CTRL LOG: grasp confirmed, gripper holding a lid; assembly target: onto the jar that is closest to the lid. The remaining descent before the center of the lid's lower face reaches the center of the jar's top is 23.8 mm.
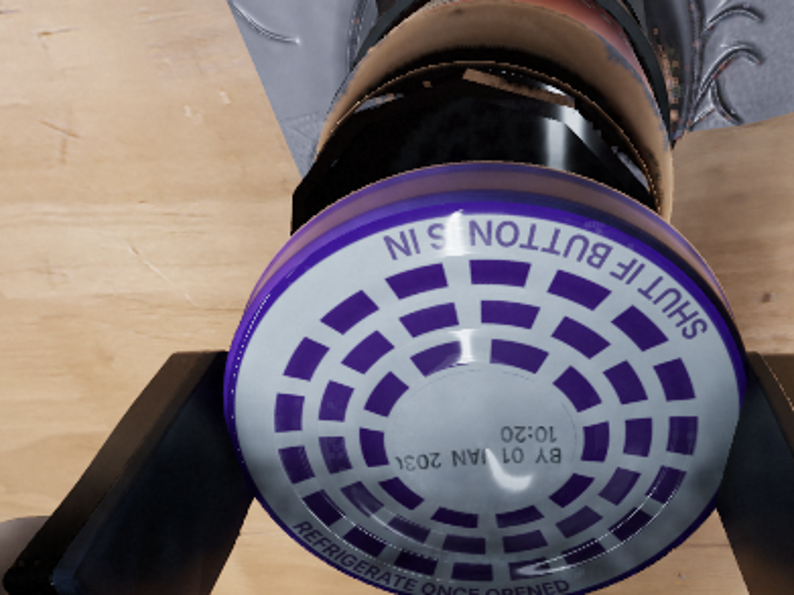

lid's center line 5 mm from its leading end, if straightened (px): (479, 436)
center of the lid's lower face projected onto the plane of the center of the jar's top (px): (498, 324)
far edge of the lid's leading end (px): (447, 568)
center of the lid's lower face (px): (483, 412)
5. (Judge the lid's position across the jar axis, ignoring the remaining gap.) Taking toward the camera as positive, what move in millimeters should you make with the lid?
5.6 mm
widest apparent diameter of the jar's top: 382 px
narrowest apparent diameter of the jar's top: 343 px
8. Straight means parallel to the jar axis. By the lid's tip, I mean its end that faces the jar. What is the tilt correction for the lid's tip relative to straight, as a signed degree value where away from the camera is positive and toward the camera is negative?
-2°
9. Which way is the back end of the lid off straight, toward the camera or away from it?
Toward the camera, by 2°.
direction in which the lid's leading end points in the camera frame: [0.04, -0.60, 0.80]
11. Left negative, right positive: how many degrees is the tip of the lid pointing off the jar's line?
-5°
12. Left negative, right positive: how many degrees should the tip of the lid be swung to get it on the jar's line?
5°
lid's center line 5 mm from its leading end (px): (483, 435)
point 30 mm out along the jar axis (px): (439, 399)
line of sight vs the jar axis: 28°
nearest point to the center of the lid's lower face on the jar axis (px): (447, 370)
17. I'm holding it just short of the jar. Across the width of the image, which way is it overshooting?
To the right.
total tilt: 5°
